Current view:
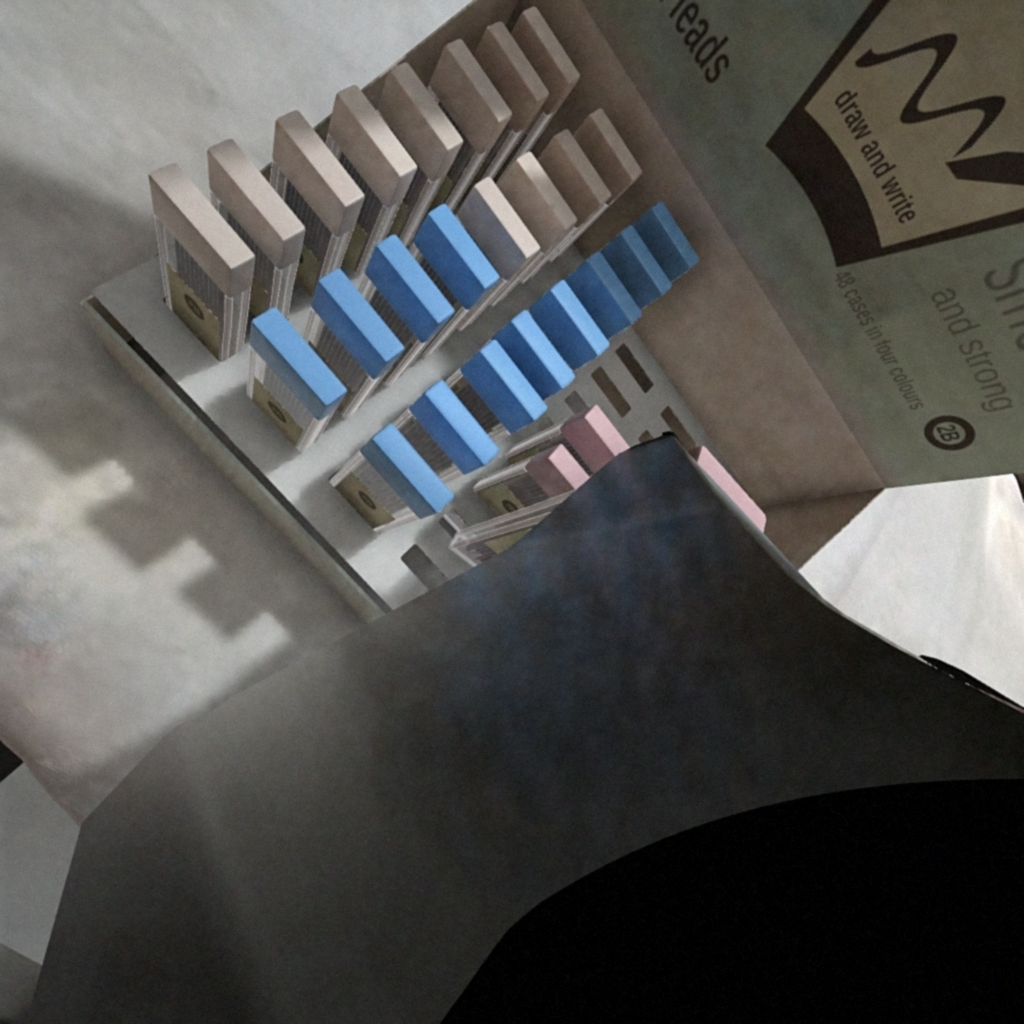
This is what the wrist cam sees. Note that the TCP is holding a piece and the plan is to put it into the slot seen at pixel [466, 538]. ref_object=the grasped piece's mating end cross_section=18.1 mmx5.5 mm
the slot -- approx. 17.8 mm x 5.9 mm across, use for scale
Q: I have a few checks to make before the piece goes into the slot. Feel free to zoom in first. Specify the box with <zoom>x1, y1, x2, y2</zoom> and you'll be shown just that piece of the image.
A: <zoom>380, 460, 580, 660</zoom>
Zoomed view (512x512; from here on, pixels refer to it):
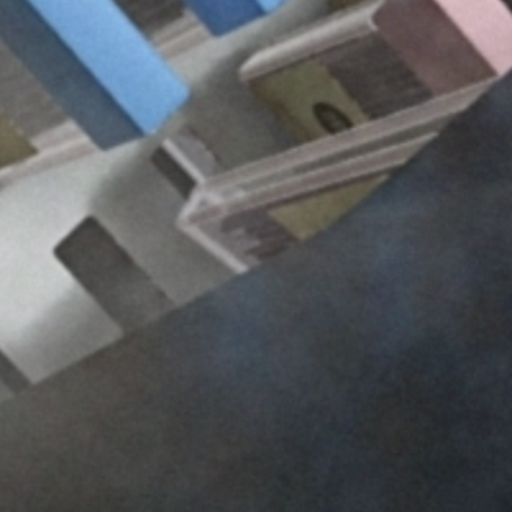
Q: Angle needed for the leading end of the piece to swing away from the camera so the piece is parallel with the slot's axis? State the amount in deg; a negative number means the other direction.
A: 9
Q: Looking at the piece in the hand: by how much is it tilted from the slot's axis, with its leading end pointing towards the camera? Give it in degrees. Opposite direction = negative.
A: 9
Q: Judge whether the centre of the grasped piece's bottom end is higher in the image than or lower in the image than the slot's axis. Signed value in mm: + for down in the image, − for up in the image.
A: 6
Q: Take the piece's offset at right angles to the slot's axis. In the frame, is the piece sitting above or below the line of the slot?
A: Below
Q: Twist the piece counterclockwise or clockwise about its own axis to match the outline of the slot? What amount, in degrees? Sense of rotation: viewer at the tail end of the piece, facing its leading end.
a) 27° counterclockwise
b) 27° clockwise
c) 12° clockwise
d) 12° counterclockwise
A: c
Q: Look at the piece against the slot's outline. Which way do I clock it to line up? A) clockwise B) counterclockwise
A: A
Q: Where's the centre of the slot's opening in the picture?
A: (221, 201)
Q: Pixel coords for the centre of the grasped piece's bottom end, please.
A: (249, 255)
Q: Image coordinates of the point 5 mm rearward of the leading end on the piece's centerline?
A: (277, 248)
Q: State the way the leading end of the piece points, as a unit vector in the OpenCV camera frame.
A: [-0.59, 0.21, 0.78]
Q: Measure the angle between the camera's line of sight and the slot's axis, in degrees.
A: 23°
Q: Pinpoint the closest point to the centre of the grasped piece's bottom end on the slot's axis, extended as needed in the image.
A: (244, 196)
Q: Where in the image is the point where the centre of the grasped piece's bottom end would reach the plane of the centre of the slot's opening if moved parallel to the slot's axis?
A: (226, 258)
